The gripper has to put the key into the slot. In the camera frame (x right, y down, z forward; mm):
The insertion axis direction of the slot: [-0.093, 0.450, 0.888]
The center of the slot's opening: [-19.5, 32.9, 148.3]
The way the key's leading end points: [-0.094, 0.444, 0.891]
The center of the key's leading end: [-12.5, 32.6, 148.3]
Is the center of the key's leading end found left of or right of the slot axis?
Right

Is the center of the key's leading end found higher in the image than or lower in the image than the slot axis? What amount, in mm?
0.3 mm higher

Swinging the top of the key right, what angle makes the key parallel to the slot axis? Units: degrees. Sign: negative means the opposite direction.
0

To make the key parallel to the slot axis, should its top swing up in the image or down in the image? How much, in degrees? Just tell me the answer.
0 deg
